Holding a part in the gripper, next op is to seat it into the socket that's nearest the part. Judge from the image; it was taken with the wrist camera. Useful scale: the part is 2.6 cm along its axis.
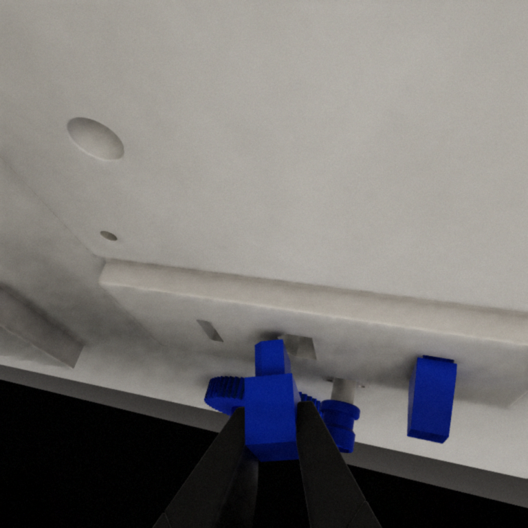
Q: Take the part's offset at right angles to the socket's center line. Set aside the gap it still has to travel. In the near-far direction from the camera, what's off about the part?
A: It's too near the camera.

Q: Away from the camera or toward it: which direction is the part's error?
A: Toward the camera.

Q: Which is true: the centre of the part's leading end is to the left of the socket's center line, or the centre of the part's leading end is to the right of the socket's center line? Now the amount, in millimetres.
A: left, 6 mm

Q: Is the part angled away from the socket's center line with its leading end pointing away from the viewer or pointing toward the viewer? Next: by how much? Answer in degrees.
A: away, 6 degrees

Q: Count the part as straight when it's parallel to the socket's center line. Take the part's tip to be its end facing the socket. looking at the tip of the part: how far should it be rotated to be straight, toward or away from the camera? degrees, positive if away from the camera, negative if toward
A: -6°

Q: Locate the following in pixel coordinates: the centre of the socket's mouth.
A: (297, 347)

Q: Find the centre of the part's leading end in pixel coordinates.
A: (272, 352)

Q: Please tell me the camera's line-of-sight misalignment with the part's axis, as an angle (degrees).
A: 67 degrees

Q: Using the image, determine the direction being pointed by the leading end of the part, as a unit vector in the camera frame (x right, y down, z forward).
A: [-0.03, -0.83, 0.56]

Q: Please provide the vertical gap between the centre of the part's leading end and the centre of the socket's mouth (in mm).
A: 5 mm

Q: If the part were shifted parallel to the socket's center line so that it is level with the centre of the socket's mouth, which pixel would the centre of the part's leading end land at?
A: (276, 337)

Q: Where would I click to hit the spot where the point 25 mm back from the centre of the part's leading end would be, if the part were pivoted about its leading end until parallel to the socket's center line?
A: (250, 445)

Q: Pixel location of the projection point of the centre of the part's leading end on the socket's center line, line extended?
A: (293, 362)
